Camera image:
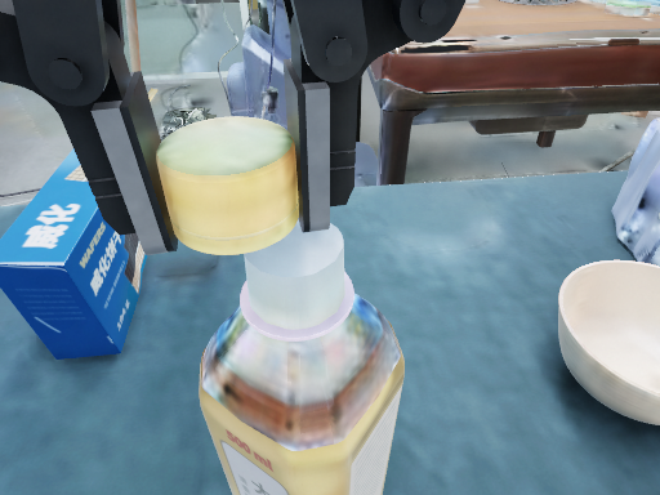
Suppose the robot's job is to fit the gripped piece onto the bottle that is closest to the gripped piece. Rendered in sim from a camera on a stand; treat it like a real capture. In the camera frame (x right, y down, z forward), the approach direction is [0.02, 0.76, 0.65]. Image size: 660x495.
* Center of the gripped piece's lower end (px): (237, 216)
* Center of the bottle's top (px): (293, 242)
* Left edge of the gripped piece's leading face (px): (173, 223)
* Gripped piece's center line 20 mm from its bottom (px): (225, 145)
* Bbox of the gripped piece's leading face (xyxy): [173, 184, 299, 256]
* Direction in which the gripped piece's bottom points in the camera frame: [0.01, 0.78, 0.62]
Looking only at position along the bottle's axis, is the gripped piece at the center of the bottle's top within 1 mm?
No
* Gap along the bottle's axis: 8.8 mm
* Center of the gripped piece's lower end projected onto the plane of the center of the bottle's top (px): (242, 242)
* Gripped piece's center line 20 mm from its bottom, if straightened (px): (224, 146)
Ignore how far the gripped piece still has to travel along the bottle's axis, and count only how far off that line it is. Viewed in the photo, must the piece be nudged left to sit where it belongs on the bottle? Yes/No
No
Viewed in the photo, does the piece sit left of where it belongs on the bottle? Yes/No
Yes
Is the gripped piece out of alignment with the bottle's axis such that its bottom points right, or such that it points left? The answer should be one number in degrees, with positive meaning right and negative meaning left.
-1
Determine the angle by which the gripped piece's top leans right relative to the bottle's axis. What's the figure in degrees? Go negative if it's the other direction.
+1
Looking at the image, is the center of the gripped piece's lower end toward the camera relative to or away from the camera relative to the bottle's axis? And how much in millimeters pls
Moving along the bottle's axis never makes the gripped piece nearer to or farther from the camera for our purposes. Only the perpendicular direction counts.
Away, 2.9 mm
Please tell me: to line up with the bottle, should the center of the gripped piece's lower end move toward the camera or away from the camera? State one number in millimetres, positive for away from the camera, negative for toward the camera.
-2.9
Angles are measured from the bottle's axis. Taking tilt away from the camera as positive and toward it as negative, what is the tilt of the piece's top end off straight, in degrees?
+2°
